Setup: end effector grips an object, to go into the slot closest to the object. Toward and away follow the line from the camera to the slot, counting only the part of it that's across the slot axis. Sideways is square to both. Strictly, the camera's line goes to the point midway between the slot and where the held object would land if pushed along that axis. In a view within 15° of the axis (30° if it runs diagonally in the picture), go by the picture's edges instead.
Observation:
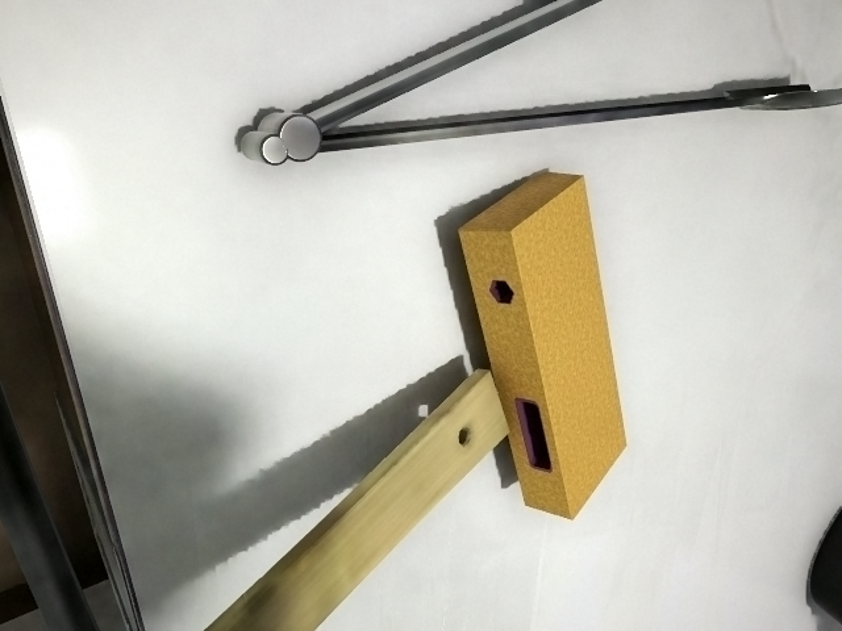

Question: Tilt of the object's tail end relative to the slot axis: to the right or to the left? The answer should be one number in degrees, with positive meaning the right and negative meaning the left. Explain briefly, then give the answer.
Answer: Leading end at (494, 400)
50 mm back along its center line: (397, 496)
If it were straight, that would be at (399, 496)
The difference has a component of 1.3 px to the left
At about 3.55 px/mm, that's 1.3 / 3.55 = 0.4 mm
Its tail end leans asin(0.4 / 50) = 0° that way
Answer: 0

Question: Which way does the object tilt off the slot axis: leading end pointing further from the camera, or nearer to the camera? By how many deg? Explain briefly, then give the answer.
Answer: If it were straight, the object would be seen about 50° from end-on
It's seen about 51° from end-on
Its tail end leans 51 - 50 = 1° further from the camera, so its leading end points nearer to the camera
Answer: Nearer, 1 degree

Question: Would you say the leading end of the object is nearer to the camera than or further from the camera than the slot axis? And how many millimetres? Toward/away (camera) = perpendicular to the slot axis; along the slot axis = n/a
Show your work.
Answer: Leading end at (494, 400), slot at (533, 435)
Gap along the axis ≈ 2.1 mm
Pushed straight in, it lands at (498, 396)
Its miss has a component of 4.5 px nearer to the camera
Scale that way ≈ 1.95 px/mm
Offset = 4.5 / 1.95 = 2.3 mm
Answer: Nearer, 2.3 mm

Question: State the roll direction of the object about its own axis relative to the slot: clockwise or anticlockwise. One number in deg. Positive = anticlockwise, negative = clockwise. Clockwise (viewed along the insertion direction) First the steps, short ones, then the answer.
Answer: Across its leading end, its midline runs from (485, 367) to (504, 430)
Matched to the slot, that would run from (486, 368) to (502, 430)
So it's rolled about 3° anticlockwise
Answer: +3

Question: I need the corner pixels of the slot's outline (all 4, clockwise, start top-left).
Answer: (515, 400), (537, 404), (552, 470), (530, 465)

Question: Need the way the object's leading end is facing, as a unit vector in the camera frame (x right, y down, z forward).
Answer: [0.62, -0.48, 0.62]

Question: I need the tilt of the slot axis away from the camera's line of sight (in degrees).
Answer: 50 degrees
